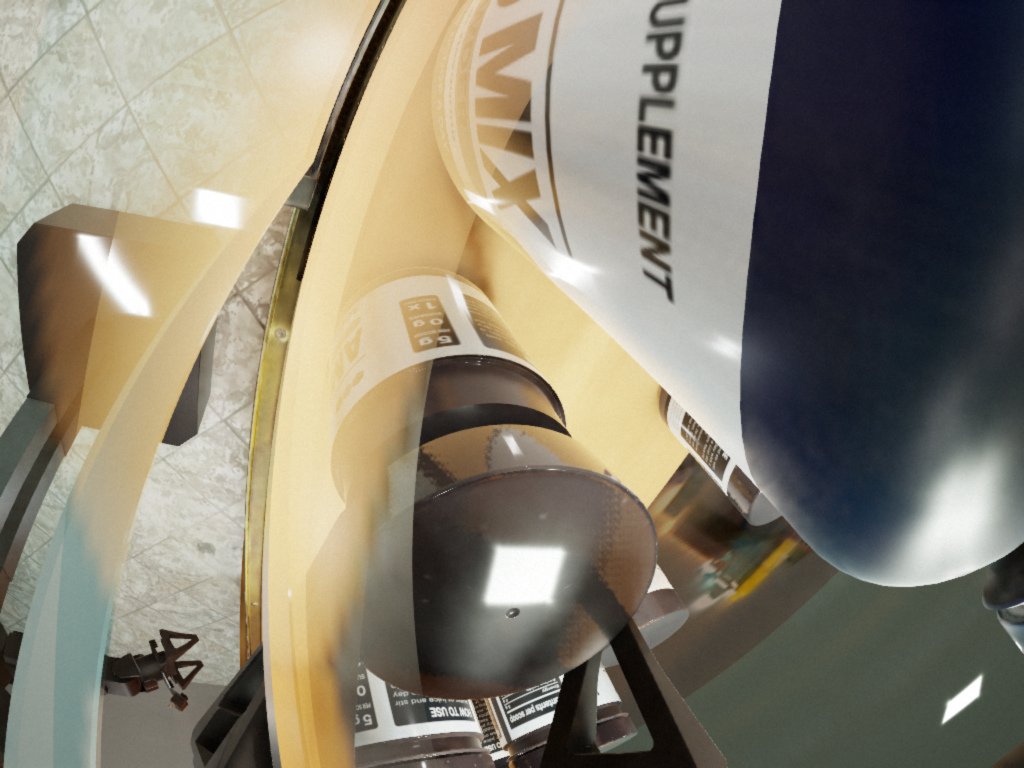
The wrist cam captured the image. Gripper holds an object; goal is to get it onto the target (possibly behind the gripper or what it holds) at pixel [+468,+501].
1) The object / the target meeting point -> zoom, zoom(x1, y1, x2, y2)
zoom(260, 200, 760, 700)
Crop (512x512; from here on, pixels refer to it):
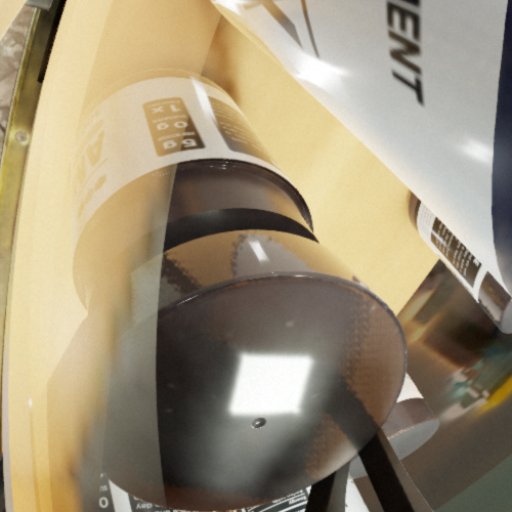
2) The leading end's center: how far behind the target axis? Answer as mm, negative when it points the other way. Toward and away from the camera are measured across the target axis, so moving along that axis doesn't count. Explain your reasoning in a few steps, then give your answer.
Leading end at x=234, y=365, target at x=213, y=309
Gap along the axis ≈ 23.2 mm
Pushed straight on, it lands at x=214, y=311
Its miss has a component of 2.3 px away from the viewer
Scale that way ≈ 1.85 px/mm
Offset = 2.3 / 1.85 = 1.2 mm
Answer: 1.2
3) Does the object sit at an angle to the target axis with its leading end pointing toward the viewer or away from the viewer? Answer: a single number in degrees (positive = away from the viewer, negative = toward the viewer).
15
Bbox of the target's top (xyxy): [87, 208, 325, 379]
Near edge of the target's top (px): x=181, y=217
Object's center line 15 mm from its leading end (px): x=248, y=399
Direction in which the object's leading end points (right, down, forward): [-0.29, -0.33, 0.90]
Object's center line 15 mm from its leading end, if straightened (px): x=250, y=406
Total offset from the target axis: 1.2 mm
